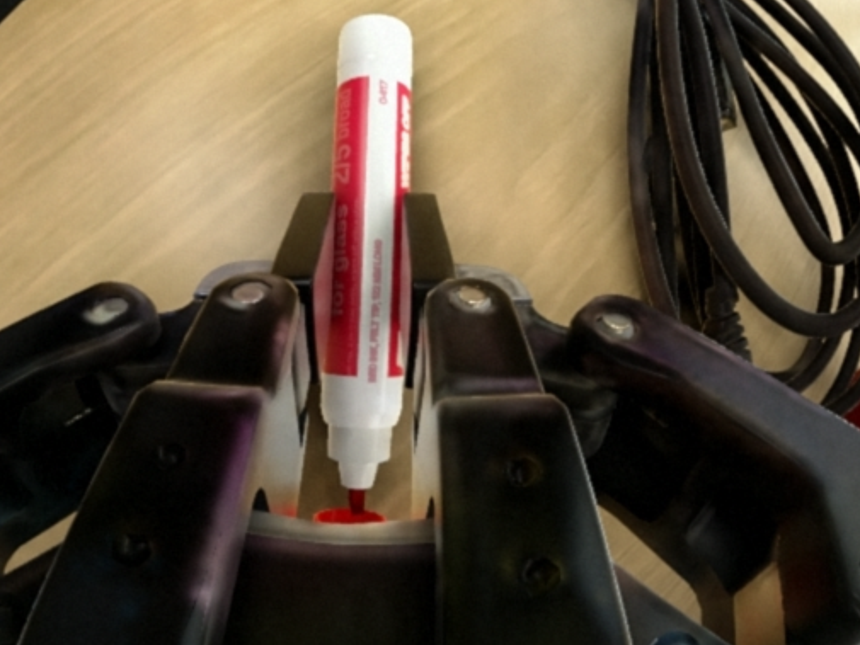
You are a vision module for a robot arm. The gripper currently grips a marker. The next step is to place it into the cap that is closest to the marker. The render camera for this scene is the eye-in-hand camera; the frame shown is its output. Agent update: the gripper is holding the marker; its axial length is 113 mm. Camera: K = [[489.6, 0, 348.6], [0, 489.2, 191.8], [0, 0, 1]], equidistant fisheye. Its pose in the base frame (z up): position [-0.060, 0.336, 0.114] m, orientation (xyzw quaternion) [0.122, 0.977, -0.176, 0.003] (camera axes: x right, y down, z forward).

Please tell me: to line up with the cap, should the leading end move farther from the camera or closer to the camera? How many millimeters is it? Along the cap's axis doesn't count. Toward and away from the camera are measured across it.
0 mm

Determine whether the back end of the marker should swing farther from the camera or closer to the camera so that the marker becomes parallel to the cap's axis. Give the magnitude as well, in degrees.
3 deg farther

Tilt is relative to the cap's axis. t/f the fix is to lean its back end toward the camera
false

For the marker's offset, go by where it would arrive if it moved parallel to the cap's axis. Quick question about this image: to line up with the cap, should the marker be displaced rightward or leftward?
It should be displaced leftward.

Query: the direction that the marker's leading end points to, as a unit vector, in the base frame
[0.28, 0.96, -0.06]

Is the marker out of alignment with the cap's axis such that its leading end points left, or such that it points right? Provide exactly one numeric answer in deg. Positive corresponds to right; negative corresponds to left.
-1

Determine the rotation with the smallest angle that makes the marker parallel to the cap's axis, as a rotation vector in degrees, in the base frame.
[3, -1, 1]
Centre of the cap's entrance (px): [350, 518]
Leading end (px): [356, 512]
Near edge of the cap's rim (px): [349, 529]
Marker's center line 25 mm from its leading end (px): [362, 402]
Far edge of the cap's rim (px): [350, 509]
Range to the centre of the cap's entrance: 11.1 cm
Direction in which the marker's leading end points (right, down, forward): [-0.05, 0.96, -0.29]
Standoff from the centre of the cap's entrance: 1 mm
